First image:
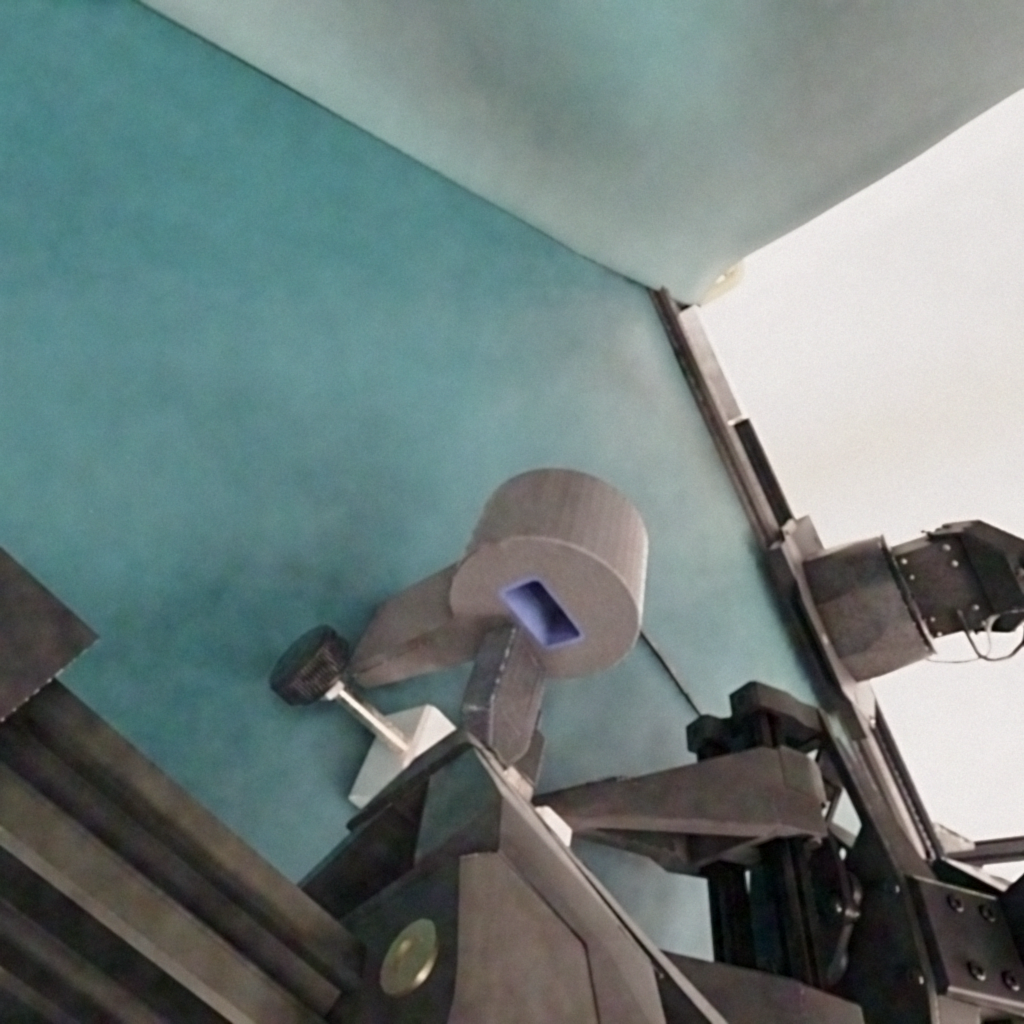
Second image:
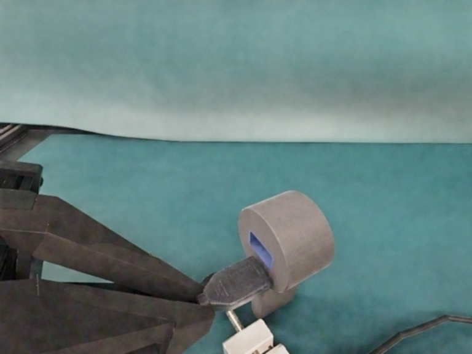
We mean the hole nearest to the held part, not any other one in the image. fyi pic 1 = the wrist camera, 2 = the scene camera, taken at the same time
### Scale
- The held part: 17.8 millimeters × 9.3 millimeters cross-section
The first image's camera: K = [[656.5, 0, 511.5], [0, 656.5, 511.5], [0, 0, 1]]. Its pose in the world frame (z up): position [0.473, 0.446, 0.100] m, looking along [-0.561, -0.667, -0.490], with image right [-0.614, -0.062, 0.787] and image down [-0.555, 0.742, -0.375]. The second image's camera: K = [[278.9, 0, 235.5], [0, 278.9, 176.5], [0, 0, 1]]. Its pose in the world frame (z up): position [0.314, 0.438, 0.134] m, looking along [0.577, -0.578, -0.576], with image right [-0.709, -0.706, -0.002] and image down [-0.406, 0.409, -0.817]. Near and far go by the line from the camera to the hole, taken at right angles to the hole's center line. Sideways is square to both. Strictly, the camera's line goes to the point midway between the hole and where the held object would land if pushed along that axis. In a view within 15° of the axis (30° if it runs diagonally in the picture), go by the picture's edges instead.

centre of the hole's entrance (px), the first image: [541, 614]
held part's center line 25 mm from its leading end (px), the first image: [490, 737]

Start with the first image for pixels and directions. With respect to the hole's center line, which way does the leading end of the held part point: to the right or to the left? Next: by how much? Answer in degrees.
right, 1 degree
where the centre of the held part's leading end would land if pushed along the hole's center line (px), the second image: [265, 270]
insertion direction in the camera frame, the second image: [0.86, -0.29, 0.41]
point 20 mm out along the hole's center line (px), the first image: [524, 682]
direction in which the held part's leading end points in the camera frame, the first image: [0.23, -0.57, 0.78]

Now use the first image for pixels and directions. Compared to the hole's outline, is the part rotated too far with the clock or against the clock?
with
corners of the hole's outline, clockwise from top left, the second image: [250, 230], [272, 256], [270, 270], [249, 244]

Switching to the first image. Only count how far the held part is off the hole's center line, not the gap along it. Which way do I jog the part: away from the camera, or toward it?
toward
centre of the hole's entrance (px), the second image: [260, 249]
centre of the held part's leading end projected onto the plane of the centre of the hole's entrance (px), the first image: [519, 642]
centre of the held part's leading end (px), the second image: [261, 272]
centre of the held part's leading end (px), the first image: [517, 648]
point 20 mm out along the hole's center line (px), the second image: [225, 266]

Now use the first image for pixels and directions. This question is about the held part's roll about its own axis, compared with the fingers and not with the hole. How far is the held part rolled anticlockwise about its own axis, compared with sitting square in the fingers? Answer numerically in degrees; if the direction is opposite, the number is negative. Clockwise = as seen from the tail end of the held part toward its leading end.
-16
